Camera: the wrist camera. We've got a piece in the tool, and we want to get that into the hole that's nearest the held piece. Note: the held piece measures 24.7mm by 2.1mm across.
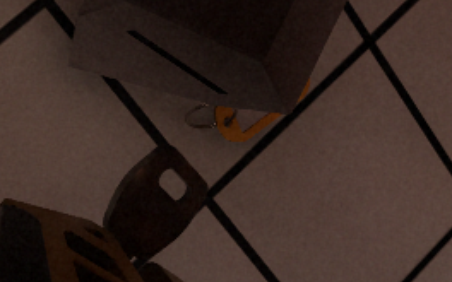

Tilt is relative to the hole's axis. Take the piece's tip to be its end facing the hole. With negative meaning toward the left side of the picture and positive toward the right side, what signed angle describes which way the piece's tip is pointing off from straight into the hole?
+13°

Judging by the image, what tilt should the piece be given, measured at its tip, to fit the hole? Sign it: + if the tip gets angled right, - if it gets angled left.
-13°

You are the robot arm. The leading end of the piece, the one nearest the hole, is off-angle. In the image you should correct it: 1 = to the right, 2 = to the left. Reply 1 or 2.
2

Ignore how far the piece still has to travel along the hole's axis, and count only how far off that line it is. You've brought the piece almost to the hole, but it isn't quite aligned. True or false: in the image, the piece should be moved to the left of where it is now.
True

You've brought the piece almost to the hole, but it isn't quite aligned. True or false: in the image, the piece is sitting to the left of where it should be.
False

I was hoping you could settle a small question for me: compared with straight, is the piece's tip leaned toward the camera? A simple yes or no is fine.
No

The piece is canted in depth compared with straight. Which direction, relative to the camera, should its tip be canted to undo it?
Toward the camera

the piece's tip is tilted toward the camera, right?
no

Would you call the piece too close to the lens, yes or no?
No
